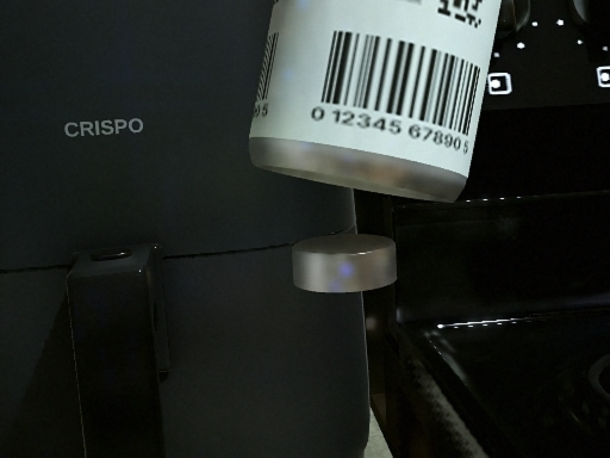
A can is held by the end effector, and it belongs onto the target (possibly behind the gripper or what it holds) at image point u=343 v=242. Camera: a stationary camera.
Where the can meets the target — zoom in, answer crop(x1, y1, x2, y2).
crop(170, 0, 520, 350)
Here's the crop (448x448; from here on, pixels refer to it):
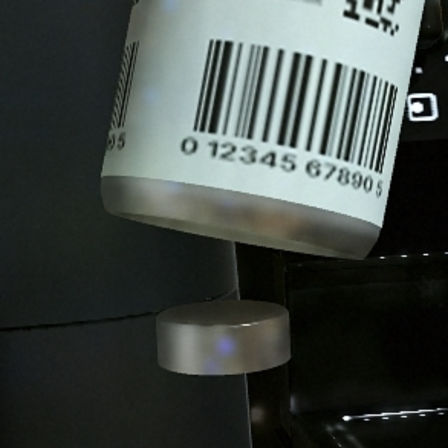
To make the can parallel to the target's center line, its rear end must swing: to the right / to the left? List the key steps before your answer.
Bottom at (234, 236)
30 mm back along its center line: (263, 78)
If it were straight, that would be at (226, 73)
The difference has a component of 37.8 px to the right
At about 5.42 px/mm, that's 37.8 / 5.42 = 7.0 mm
Its rear end leans asin(7.0 / 30) = 13° that way, so its bottom points to the left
Final answer: left
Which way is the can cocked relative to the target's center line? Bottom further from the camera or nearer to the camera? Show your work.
If it were straight, the can would be seen about 84° from end-on
It's seen about 93° from end-on
Its rear end leans 93 - 84 = 9° further from the camera, so its bottom points nearer to the camera
Final answer: nearer
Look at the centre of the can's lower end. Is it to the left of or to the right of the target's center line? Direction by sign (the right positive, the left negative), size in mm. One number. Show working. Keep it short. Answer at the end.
Bottom at (234, 236), target at (221, 311)
Gap along the axis ≈ 15.2 mm
Pushed straight on, it lands at (237, 315)
Its miss has a component of 15.8 px to the right
Scale that way ≈ 5.2 px/mm
Offset = 15.8 / 5.2 = 3.0 mm
Final answer: +3.0
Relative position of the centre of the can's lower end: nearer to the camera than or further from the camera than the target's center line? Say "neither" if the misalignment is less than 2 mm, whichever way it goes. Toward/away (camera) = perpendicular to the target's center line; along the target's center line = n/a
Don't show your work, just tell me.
nearer
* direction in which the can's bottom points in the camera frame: [-0.18, 0.98, 0.02]
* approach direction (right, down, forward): [0.06, 0.98, 0.16]
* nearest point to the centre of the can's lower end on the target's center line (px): (217, 233)
